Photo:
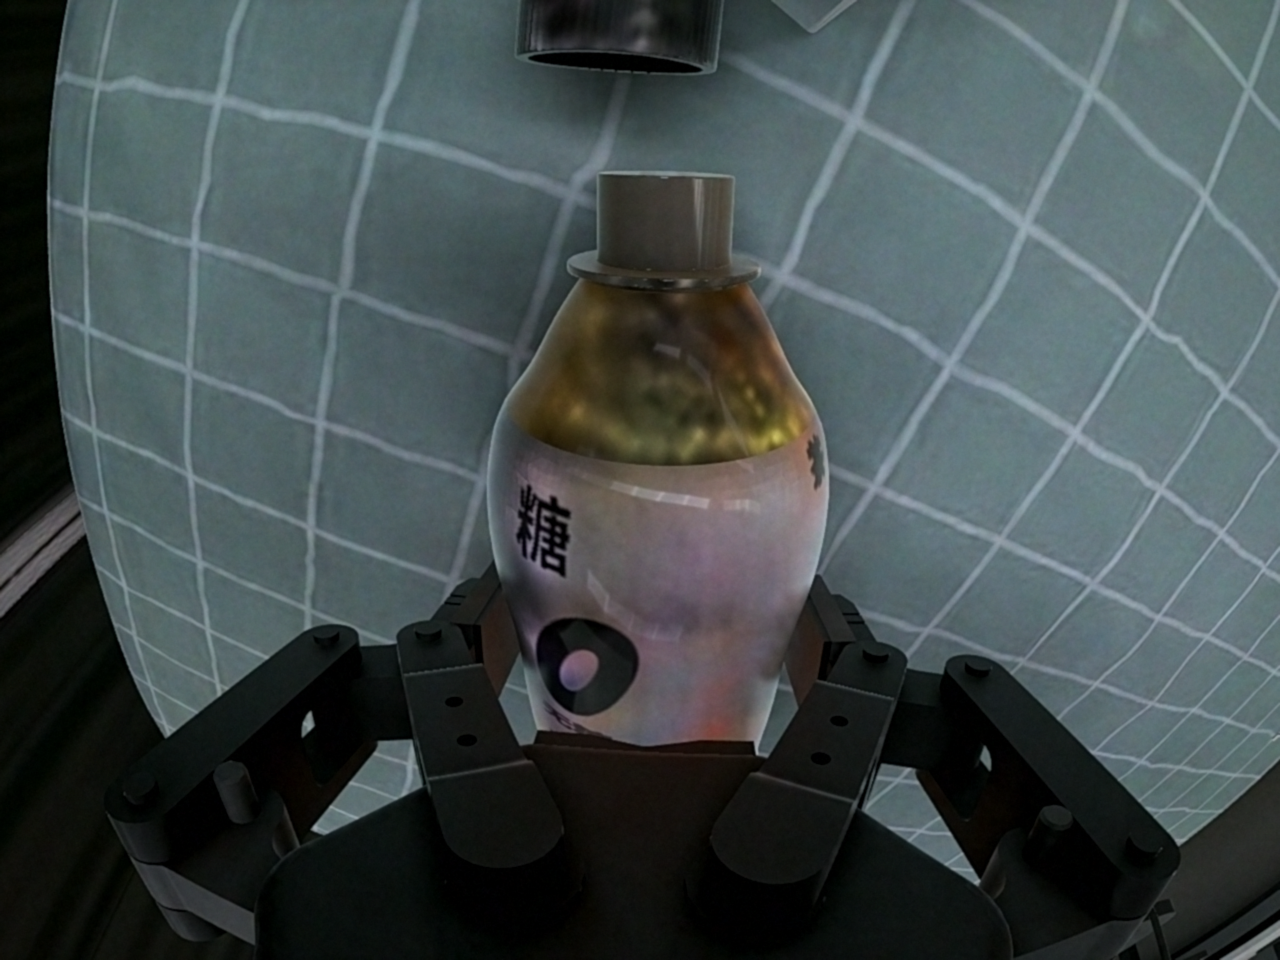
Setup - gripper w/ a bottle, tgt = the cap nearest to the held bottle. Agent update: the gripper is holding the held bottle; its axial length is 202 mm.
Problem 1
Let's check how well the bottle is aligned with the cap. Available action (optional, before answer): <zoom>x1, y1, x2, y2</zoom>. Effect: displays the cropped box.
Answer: <zoom>160, 0, 880, 720</zoom>
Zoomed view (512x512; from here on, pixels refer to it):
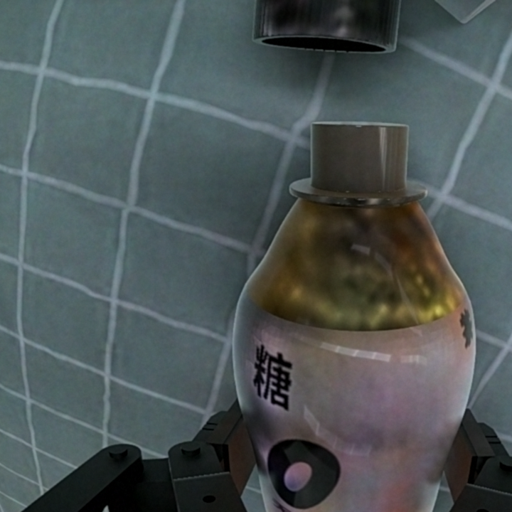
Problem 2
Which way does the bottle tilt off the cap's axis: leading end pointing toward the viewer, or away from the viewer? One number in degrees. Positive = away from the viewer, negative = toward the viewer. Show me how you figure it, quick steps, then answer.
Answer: Leading end at (359, 122)
50 mm back along its center line: (355, 319)
If it were straight, that would be at (341, 316)
The difference has a component of 2.7 px toward the viewer
At about 1.81 px/mm, that's 2.7 / 1.81 = 1.5 mm
Its back end leans asin(1.5 / 50) = 2° that way, so its leading end points away from the viewer
So: 2
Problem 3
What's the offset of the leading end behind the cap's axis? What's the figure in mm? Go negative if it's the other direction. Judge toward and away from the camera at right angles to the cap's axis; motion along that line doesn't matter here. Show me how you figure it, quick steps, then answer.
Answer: Leading end at (359, 122), cap at (323, 44)
Gap along the axis ≈ 17.8 mm
Pushed straight in, it lands at (367, 47)
Its miss has a component of 0.6 px toward the viewer
Scale that way ≈ 0.44 px/mm
Offset = 0.6 / 0.44 = 1.4 mm
So: -1.4
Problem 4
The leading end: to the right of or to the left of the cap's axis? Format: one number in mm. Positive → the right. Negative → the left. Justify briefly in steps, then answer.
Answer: Leading end at (359, 122), cap at (323, 44)
Gap along the axis ≈ 17.8 mm
Pushed straight in, it lands at (367, 47)
Its miss has a component of 43.5 px to the right
Scale that way ≈ 4.55 px/mm
Offset = 43.5 / 4.55 = 9.6 mm
So: 9.6
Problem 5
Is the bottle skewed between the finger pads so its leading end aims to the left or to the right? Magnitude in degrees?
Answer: Left, 1°
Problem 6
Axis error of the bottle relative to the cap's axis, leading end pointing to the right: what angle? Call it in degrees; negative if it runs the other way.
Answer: -4
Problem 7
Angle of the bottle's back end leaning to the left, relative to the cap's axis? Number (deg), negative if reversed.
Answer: -4
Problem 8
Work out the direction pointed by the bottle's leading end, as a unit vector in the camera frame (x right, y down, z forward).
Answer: [0.01, -0.87, -0.50]
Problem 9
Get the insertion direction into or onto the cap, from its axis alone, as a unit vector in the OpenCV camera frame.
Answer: [0.08, -0.85, -0.52]
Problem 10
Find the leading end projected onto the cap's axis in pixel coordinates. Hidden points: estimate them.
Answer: (317, 119)
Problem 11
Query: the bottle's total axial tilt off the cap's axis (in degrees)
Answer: 5°
